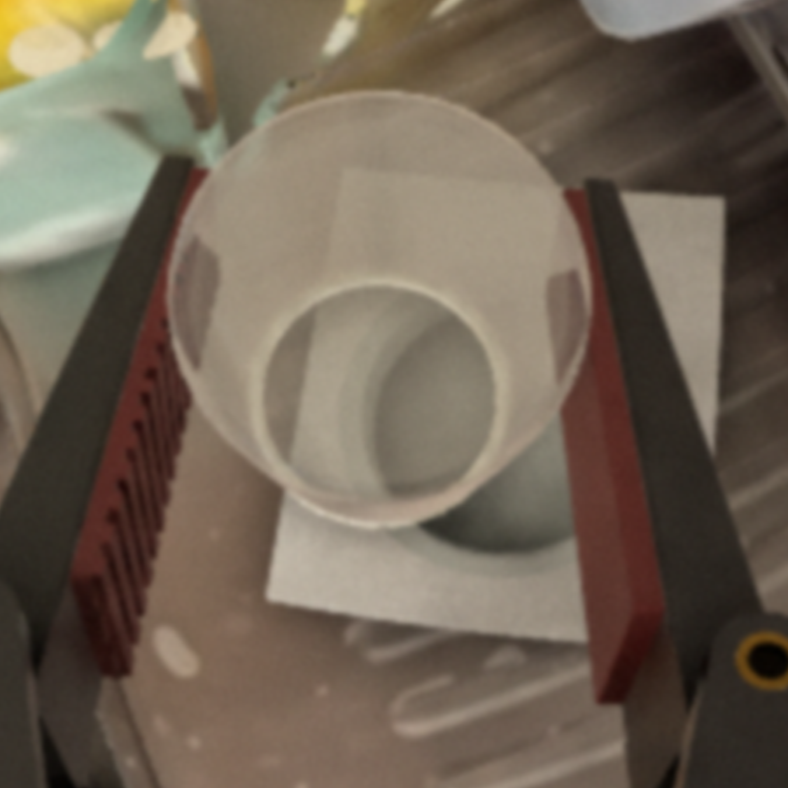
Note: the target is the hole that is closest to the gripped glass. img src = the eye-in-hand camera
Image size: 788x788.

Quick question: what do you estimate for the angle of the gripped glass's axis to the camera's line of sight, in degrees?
6°
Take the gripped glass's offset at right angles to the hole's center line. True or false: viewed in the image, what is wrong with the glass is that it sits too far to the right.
False
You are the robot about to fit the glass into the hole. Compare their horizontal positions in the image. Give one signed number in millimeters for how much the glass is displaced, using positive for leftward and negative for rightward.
+28.1 mm
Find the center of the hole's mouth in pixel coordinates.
(504, 414)
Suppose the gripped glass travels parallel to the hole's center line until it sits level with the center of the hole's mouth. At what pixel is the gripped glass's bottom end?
(382, 400)
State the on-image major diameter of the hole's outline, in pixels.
286 px
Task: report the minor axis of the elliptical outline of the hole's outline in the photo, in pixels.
272 px
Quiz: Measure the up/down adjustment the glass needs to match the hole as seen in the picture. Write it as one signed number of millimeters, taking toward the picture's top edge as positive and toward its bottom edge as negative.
-4.0 mm
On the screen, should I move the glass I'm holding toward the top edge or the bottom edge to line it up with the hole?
bottom
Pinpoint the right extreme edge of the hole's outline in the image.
(647, 406)
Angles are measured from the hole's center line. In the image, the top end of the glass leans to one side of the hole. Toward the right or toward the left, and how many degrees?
Toward the right, 7°
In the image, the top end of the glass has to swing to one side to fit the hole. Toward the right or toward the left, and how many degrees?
Toward the left, 7°
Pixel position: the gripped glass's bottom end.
(379, 397)
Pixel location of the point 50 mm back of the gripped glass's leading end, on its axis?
(379, 370)
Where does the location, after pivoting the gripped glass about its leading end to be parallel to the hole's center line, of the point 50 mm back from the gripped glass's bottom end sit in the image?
(344, 348)
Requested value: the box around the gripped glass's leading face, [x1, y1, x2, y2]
[247, 271, 511, 526]
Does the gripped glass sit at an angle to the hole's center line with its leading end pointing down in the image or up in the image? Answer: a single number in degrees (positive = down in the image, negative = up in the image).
-5
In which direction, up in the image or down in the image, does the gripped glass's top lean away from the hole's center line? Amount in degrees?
Down, 5°
